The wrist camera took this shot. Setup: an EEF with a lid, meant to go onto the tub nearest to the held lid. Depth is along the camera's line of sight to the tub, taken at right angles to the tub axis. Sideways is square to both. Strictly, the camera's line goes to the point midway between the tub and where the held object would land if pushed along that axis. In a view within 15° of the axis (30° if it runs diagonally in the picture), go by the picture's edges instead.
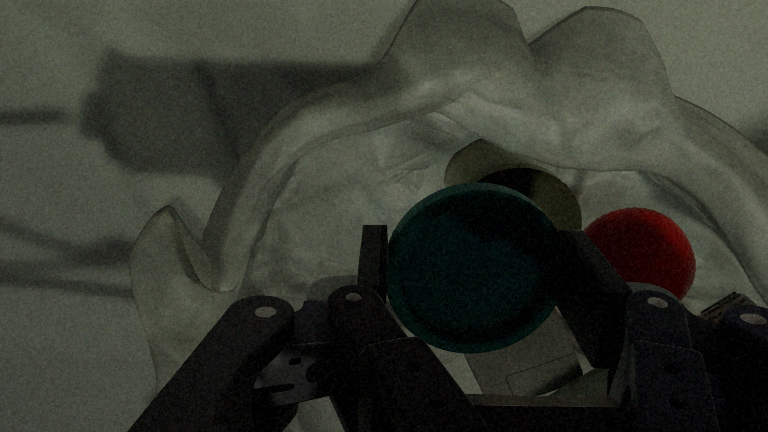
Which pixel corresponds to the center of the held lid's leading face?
(472, 265)
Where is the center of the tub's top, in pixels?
(514, 231)
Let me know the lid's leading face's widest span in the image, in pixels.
176 px
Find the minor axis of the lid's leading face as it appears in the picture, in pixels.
157 px
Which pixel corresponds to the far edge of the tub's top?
(535, 284)
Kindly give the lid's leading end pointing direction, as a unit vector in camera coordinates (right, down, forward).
[-0.01, -0.35, 0.94]
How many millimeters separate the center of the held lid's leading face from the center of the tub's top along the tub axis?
31 mm
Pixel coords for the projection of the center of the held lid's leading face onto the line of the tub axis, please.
(537, 278)
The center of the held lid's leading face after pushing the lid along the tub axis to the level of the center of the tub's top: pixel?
(457, 220)
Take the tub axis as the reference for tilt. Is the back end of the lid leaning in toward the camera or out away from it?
toward
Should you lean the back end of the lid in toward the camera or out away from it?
away
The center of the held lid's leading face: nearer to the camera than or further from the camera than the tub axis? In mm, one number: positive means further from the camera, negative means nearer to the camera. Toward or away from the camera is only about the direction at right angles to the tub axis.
-12
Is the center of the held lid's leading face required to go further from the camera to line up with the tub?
yes
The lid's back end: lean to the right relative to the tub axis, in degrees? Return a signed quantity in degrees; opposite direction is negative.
+1.5
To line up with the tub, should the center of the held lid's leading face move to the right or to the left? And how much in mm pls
right, 16 mm
